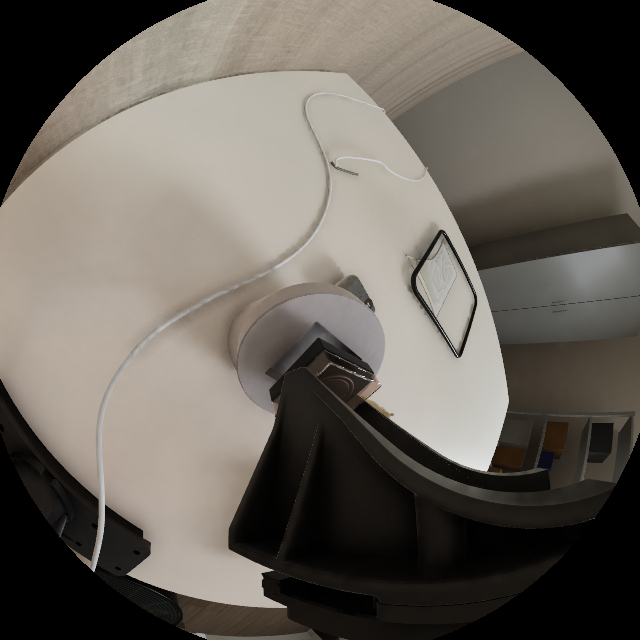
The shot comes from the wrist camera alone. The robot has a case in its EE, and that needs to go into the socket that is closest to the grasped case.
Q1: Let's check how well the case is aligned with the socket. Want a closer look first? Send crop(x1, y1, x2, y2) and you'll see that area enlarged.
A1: crop(230, 260, 420, 450)
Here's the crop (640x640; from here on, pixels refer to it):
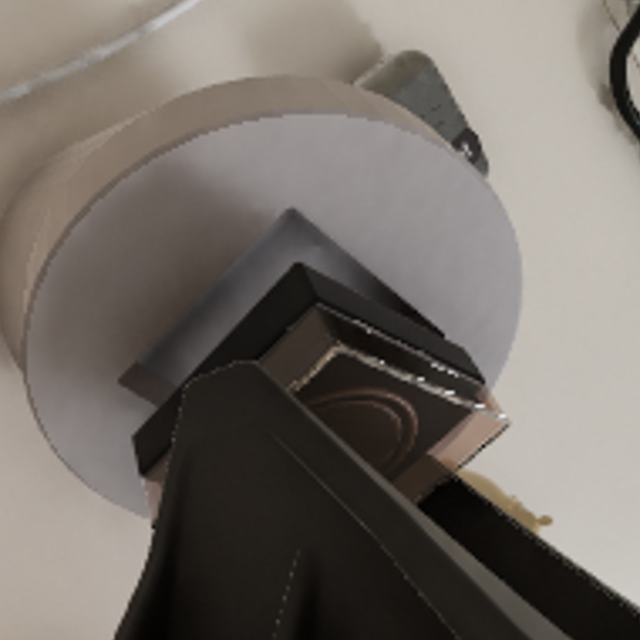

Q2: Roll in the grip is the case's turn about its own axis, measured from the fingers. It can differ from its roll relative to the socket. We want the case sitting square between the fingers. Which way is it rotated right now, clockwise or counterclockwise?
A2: Right now it's rotated counterclockwise, by 6°.

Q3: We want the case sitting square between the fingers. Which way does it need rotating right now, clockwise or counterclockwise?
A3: It needs rotating clockwise, by 6°.

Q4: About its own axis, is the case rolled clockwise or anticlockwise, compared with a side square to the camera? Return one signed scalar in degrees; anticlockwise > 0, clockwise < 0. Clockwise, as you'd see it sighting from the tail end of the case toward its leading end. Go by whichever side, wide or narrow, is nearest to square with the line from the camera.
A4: 33

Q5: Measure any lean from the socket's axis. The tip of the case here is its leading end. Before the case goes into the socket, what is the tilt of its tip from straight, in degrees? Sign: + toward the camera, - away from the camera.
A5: +9°

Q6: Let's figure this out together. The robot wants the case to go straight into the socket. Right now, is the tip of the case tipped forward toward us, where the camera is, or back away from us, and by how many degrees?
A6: Forward toward us, 9 degrees.

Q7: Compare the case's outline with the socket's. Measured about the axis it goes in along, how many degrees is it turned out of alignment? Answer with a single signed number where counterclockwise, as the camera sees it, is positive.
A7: +6 degrees

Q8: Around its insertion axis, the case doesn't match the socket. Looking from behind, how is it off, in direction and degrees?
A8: Counter-clockwise by 6°

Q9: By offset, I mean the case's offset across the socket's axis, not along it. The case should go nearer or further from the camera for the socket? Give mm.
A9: Further, 1.8 mm.

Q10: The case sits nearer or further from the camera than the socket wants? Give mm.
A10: Nearer, 1.8 mm.
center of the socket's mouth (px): (289, 360)
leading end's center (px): (304, 393)
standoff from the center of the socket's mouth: 11.2 mm
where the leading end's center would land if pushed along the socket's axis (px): (287, 353)
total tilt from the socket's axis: 9°
